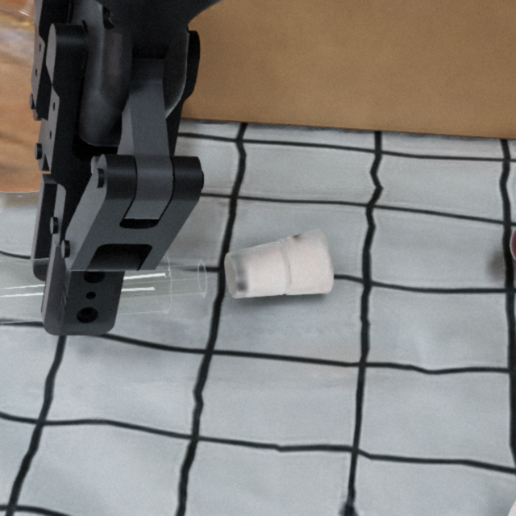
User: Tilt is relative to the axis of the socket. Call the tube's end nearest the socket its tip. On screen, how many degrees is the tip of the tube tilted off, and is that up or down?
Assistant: 5°, down
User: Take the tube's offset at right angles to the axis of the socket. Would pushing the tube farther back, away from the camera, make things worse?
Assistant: No
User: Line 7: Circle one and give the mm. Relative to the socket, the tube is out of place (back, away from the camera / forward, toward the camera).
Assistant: Forward, toward the camera, 4.2 mm
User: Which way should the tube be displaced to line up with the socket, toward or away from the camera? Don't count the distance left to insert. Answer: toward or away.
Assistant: away
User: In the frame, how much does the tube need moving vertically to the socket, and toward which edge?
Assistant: 0.6 mm, toward the bottom edge
